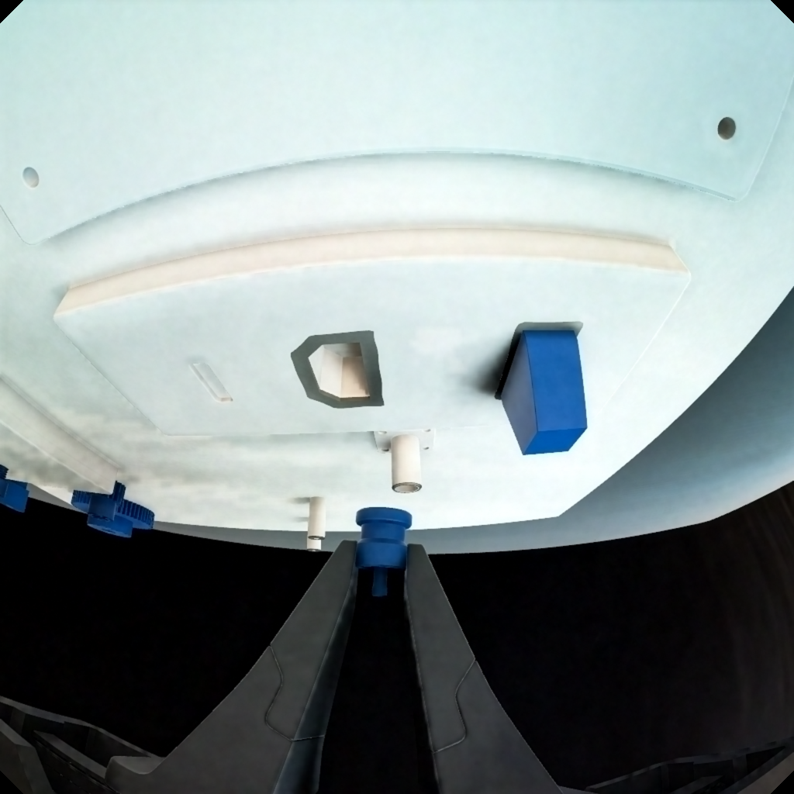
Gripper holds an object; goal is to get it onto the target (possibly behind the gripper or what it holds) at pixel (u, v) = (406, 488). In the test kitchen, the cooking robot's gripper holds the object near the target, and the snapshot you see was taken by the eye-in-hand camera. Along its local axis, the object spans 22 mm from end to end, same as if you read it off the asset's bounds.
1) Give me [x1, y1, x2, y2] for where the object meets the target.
[280, 430, 480, 630]
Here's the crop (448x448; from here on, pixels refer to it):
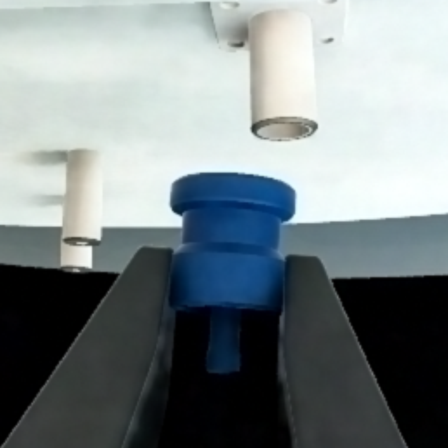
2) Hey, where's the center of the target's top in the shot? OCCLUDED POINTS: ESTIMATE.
(284, 131)
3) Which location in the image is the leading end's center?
(233, 186)
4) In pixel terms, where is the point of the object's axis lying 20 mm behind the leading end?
(223, 356)
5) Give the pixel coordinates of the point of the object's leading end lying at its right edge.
(296, 189)
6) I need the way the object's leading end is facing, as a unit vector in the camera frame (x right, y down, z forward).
[0.05, -0.85, 0.53]
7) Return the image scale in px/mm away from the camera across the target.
2.4
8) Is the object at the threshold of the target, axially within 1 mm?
no
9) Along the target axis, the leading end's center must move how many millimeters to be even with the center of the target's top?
8 mm
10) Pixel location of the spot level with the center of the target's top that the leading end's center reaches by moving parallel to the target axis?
(232, 122)
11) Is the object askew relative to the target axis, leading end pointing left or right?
right
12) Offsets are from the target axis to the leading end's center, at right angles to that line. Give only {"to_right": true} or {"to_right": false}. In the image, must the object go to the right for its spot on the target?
{"to_right": true}
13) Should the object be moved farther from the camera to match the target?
Yes
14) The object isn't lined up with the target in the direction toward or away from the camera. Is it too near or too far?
Too near
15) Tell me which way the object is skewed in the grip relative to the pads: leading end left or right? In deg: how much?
0 degrees
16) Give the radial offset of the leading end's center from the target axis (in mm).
8 mm
